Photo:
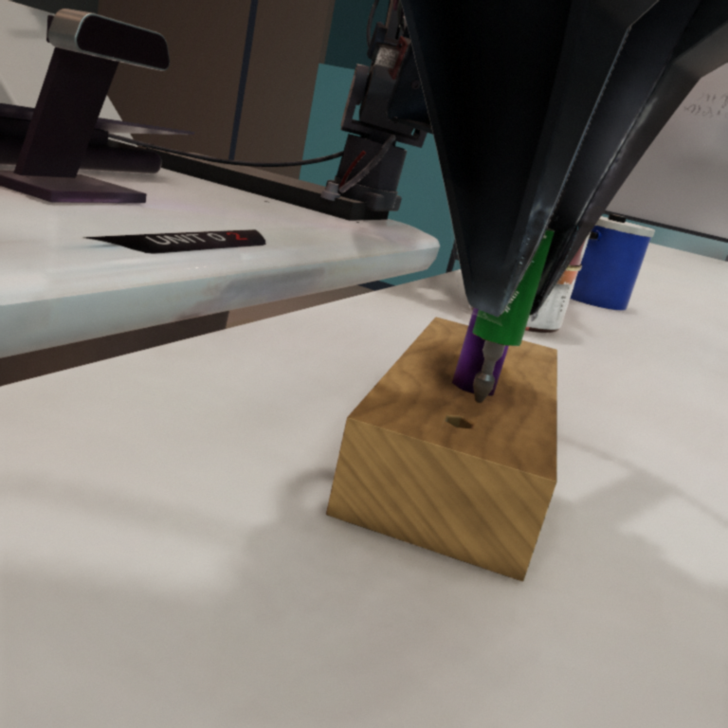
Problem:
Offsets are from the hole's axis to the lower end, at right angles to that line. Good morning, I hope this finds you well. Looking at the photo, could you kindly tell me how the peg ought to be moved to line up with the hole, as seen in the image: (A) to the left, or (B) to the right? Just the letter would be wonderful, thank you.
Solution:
A
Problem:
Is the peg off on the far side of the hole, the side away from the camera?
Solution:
Yes
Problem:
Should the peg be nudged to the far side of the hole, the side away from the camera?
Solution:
No
